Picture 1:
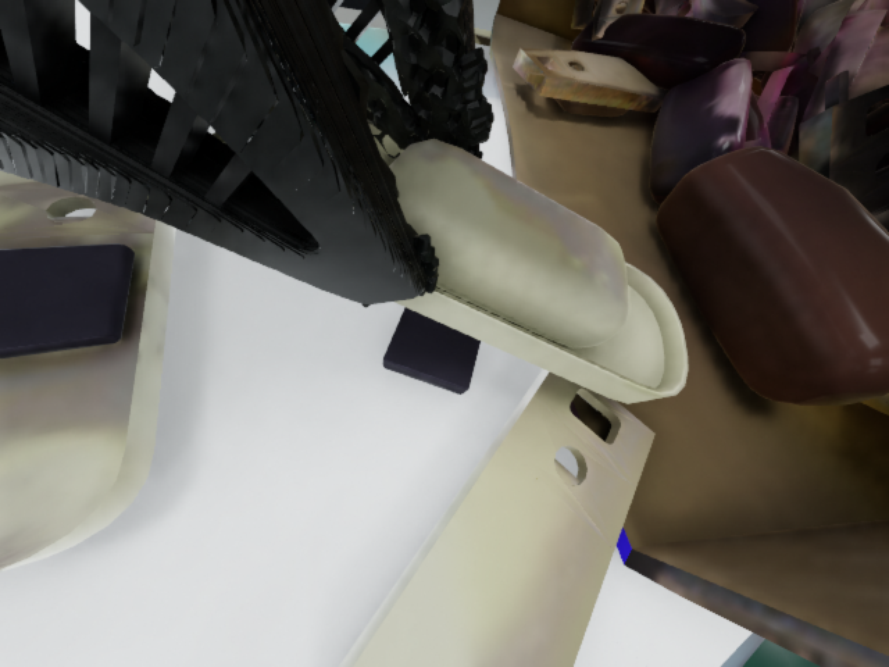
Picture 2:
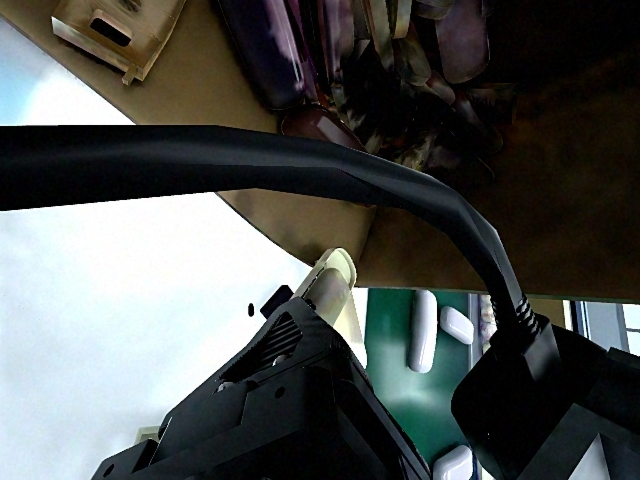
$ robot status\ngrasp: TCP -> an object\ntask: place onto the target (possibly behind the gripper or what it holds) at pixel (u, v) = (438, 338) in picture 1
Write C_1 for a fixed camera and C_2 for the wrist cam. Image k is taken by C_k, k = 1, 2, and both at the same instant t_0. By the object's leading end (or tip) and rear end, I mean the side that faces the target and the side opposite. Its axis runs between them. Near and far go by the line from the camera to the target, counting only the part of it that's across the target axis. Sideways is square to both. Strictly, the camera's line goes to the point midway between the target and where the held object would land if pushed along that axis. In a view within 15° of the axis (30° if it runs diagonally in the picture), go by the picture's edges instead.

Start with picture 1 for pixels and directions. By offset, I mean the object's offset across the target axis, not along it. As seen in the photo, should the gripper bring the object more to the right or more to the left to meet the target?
It should bring it more to the right.
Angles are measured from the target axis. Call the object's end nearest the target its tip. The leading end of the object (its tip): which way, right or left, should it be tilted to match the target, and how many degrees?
Right, 6.3°
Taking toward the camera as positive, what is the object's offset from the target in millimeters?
-4 mm
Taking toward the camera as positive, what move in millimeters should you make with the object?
4 mm
